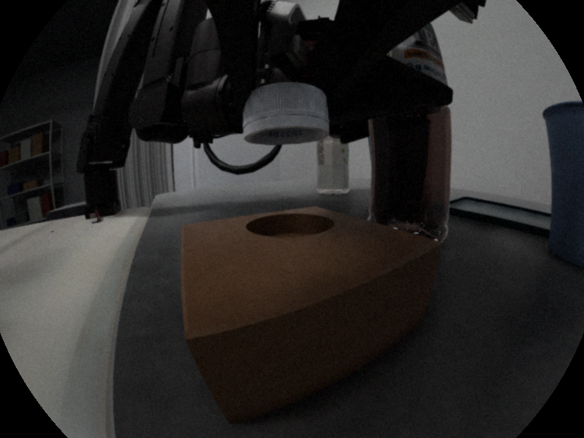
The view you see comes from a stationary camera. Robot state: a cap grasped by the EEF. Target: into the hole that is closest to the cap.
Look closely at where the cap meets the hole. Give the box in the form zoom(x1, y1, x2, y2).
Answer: zoom(190, 50, 410, 270)
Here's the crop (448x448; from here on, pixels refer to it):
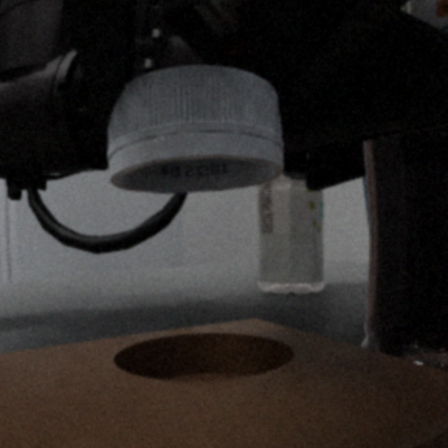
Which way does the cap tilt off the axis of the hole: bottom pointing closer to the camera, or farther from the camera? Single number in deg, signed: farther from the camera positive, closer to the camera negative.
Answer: -4
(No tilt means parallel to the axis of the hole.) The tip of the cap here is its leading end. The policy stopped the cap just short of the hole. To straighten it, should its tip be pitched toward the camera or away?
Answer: Its tip should be pitched away from the camera.
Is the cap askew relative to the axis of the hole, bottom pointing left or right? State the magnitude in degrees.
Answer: right, 1°
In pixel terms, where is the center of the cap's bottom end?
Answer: (197, 178)
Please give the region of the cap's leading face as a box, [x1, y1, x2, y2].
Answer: [109, 155, 283, 193]
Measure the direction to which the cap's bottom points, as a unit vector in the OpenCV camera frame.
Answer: [0.06, 0.98, 0.17]
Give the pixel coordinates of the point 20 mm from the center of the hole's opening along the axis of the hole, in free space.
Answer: (200, 241)
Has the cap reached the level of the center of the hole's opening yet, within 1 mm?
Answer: no
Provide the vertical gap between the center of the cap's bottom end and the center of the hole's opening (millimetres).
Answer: 31.1 mm
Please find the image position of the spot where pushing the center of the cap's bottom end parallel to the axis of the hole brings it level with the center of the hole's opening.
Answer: (202, 352)
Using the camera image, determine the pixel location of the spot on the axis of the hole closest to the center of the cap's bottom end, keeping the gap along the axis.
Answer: (197, 178)
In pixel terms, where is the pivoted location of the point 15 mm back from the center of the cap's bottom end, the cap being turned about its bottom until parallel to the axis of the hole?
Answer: (194, 97)
